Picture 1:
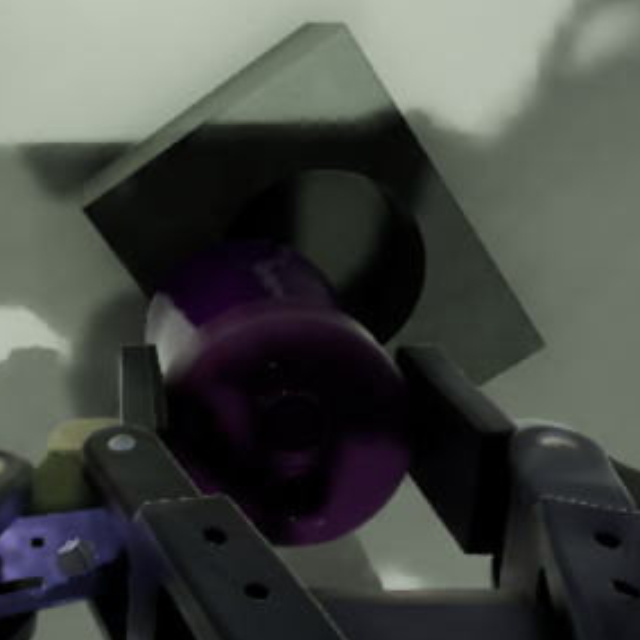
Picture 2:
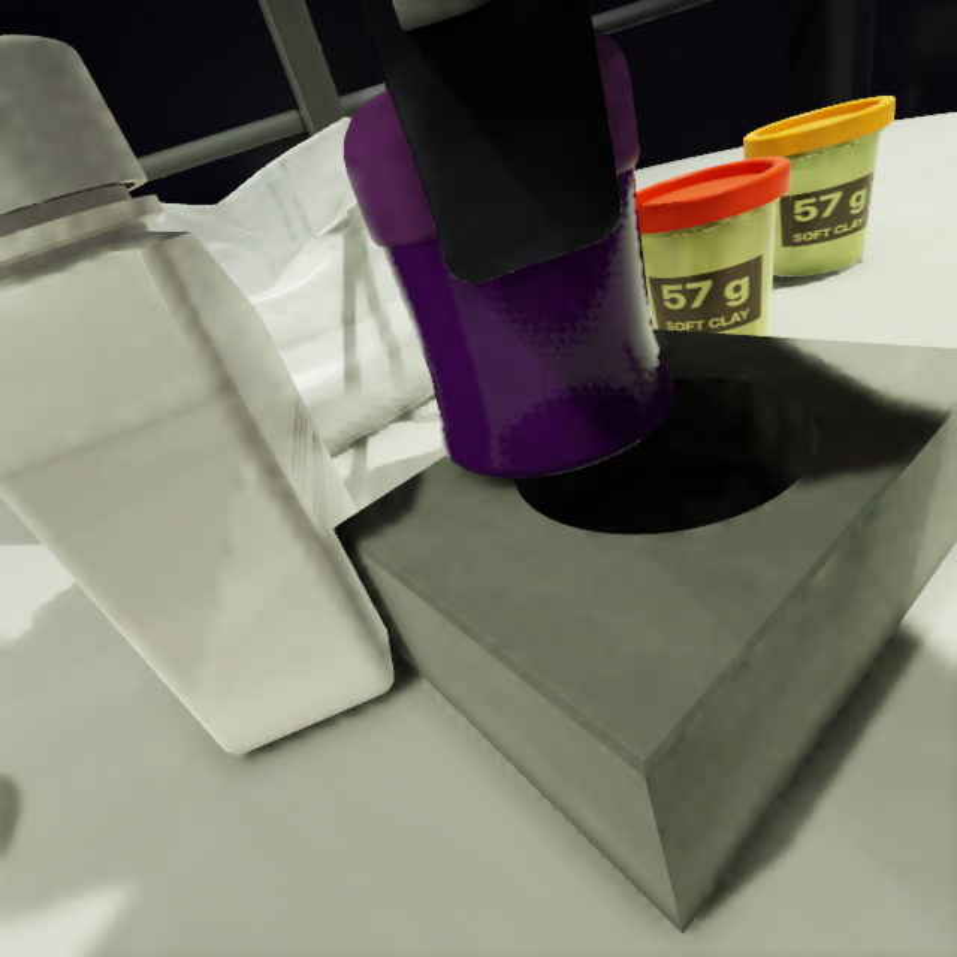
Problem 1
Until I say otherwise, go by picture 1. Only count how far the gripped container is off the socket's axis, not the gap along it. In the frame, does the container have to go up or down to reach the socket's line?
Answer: It has to go up in the frame.
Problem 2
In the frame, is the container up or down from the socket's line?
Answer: It's down from the line in the frame.
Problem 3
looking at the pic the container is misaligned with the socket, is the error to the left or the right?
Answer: to the left
